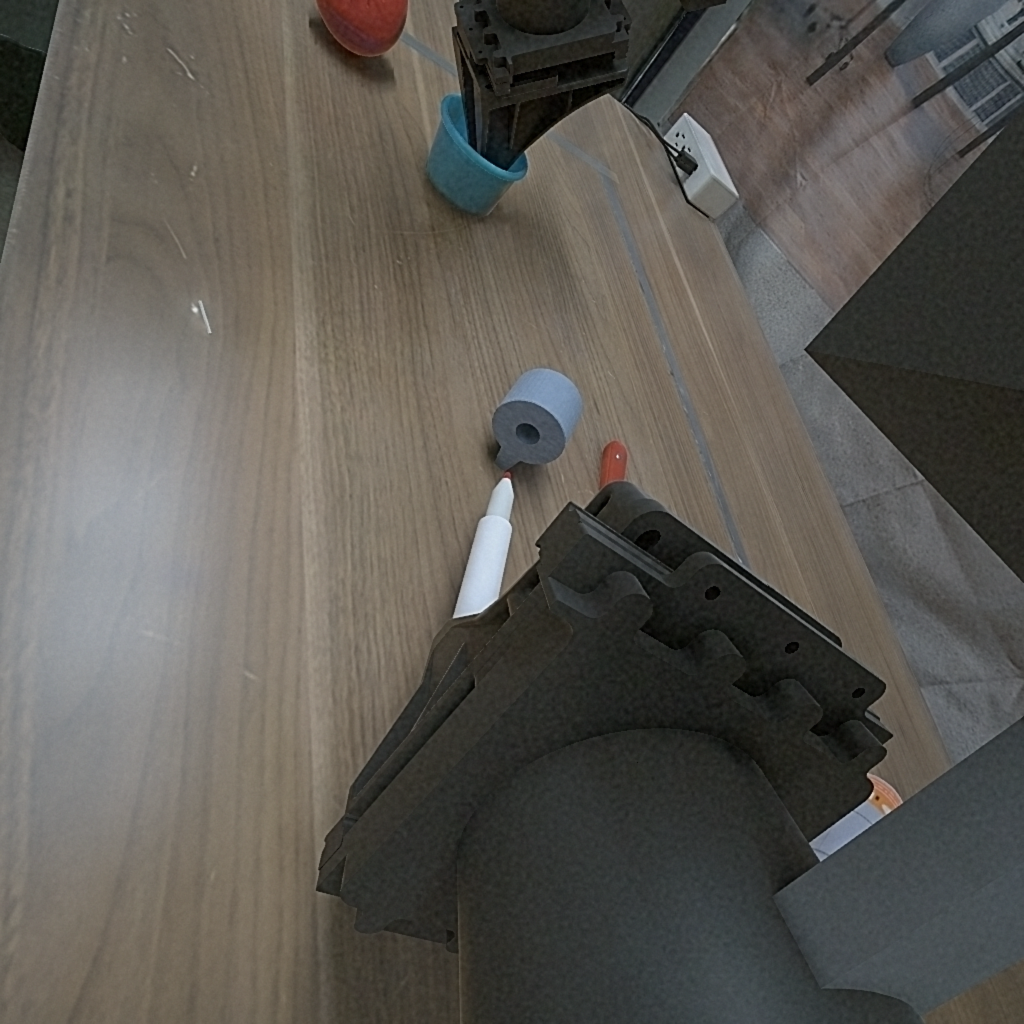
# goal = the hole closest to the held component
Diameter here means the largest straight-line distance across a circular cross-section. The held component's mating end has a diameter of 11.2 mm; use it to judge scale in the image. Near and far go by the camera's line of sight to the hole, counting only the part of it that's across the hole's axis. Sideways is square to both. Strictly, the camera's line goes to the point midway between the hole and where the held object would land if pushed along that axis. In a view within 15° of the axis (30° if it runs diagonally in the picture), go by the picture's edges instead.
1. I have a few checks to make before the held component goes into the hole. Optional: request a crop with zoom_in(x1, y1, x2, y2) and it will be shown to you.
zoom_in(460, 400, 590, 530)
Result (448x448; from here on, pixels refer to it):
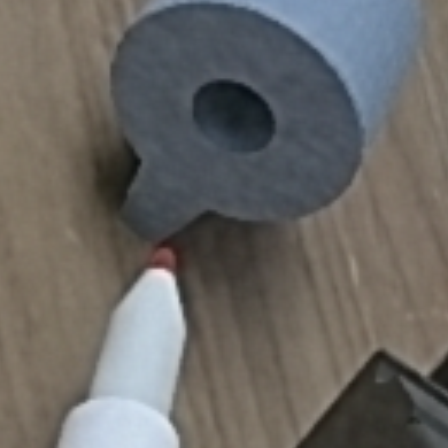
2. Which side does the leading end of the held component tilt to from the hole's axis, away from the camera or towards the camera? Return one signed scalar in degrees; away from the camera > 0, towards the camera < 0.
7
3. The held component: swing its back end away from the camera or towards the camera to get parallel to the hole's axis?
away
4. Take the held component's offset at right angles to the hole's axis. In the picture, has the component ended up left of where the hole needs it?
No
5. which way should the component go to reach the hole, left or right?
left
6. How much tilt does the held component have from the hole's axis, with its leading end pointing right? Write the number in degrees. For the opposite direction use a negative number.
-12
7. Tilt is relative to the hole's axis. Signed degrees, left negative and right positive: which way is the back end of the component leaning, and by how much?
+12°
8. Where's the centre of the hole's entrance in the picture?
(233, 117)
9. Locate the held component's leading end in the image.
(166, 249)
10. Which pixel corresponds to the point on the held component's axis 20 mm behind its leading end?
(144, 342)
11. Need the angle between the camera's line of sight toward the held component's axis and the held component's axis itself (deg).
42
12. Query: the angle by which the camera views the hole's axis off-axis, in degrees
43
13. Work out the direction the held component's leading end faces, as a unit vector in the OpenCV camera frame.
[0.15, -0.71, 0.68]
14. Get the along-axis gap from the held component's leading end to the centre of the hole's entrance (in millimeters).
32.7
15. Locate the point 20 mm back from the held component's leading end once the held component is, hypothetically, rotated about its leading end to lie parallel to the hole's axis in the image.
(112, 338)
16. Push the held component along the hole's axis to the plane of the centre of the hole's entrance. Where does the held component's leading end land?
(242, 122)
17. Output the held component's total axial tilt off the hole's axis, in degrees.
13
